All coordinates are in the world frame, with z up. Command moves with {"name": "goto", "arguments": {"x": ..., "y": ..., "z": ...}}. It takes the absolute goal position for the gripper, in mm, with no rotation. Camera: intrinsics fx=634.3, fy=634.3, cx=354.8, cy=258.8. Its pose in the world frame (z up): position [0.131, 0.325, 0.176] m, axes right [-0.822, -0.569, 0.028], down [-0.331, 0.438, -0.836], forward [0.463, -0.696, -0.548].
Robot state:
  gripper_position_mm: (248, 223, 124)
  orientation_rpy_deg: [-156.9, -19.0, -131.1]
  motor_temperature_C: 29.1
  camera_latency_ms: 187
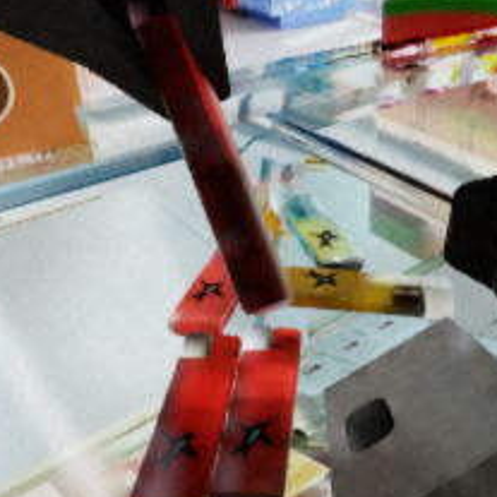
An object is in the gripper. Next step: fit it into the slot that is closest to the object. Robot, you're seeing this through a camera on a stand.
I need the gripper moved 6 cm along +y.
{"name": "goto", "arguments": {"x": 248, "y": 283, "z": 124}}
